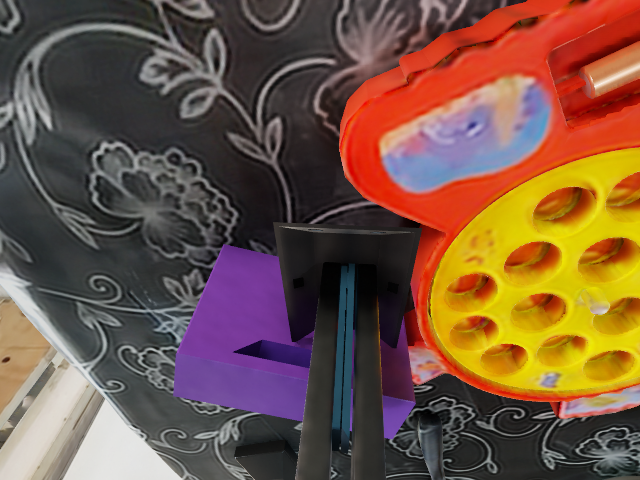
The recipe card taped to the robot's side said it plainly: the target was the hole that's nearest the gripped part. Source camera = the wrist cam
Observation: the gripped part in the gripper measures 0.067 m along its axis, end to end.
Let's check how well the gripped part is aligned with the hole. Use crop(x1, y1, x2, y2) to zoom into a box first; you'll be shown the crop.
crop(170, 130, 520, 480)
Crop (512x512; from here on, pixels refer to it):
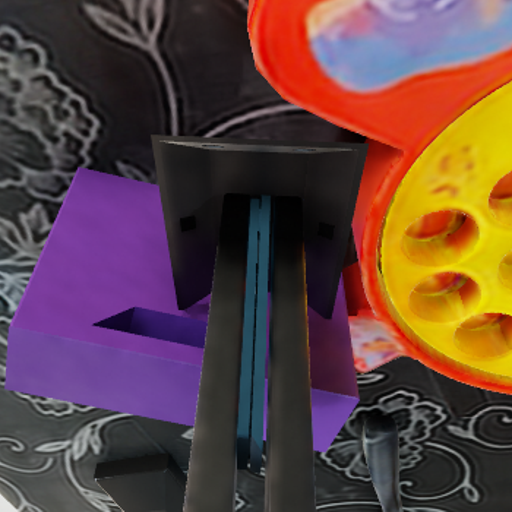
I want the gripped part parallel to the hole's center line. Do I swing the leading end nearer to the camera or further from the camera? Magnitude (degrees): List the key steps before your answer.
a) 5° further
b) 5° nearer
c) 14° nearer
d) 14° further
If it were straight, the gripped part would be seen about 44° from end-on
It's seen about 30° from end-on
Its back end leans 44 - 30 = 14° nearer to the camera, so its leading end points further from the camera
So: c
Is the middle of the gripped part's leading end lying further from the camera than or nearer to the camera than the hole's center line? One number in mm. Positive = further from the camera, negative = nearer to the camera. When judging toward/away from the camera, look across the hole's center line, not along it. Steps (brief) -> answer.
Leading end at [254, 301], hole at [172, 328]
Gap along the axis ≈ 6.8 mm
Pushed straight in, it lands at [248, 317]
Its miss has a component of 36.8 px further from the camera
Scale that way ≈ 2.87 px/mm
Offset = 36.8 / 2.87 = 12.8 mm
So: 12.8
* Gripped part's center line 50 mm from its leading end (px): [257, 181]
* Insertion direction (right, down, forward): [-0.24, 0.79, 0.57]
